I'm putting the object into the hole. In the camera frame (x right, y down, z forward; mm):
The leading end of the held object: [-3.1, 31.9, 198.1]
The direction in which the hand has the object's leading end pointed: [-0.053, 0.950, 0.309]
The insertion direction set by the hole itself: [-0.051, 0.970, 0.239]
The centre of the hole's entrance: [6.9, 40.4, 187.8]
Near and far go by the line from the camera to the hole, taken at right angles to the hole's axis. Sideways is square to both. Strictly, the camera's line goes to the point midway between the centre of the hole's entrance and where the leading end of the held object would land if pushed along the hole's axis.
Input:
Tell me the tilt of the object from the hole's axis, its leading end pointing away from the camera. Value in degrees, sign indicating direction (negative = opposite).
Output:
4
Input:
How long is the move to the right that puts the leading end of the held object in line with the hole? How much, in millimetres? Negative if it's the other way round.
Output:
10.6
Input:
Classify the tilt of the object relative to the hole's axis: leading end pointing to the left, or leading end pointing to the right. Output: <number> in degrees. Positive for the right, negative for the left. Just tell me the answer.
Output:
0
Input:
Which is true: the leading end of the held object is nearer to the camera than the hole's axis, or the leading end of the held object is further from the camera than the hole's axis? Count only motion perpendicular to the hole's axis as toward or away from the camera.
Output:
Further
